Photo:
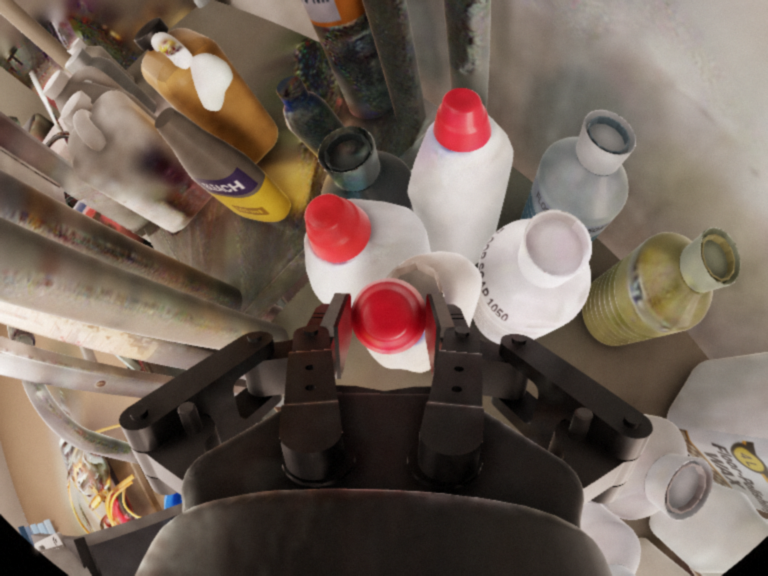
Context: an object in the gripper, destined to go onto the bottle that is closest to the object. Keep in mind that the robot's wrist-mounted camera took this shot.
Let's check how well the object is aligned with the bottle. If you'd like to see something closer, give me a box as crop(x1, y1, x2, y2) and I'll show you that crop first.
crop(300, 220, 480, 400)
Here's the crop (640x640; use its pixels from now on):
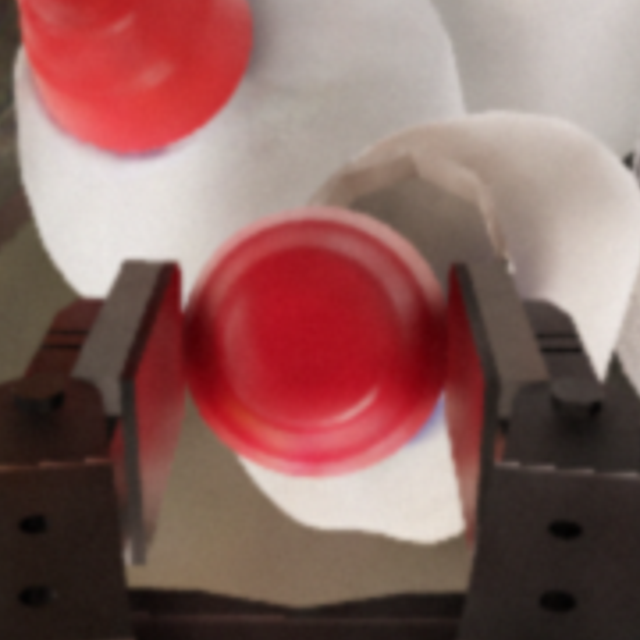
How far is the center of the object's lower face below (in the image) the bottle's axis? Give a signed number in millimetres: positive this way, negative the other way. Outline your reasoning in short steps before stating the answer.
Lower end at x=315, y=342, bottle at x=401, y=246
Gap along the axis ≈ 3.7 mm
Pushed straight on, it lands at x=320, y=346
Its miss has a component of 97.2 px toward the bottom of the picture
Scale that way ≈ 7.44 px/mm
Offset = 97.2 / 7.44 = 13.1 mm
Answer: 13.1
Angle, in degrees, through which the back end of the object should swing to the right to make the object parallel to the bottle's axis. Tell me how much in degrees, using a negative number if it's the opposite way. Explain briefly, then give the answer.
Lower end at x=315, y=342
20 mm back along its center line: x=309, y=340
If it were straight, that would be at x=284, y=314
The difference has a component of 24.5 px to the right
At about 8.64 px/mm, that's 24.5 / 8.64 = 2.8 mm
Its back end leans asin(2.8 / 20) = 8° that way, so its lower end points to the left
Answer: -8
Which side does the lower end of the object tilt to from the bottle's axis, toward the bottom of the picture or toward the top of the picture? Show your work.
Lower end at x=315, y=342
20 mm back along its center line: x=309, y=340
If it were straight, that would be at x=284, y=314
The difference has a component of 26.3 px toward the bottom of the picture
At about 8.66 px/mm, that's 26.3 / 8.66 = 3.0 mm
Its back end leans asin(3.0 / 20) = 9° that way, so its lower end points toward the top of the picture
Answer: up
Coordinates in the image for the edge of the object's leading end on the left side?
x=180, y=346
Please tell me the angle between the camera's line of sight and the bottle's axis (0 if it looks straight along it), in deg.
15°
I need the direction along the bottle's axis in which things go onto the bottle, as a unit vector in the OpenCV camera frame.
[0.19, 0.23, 0.95]
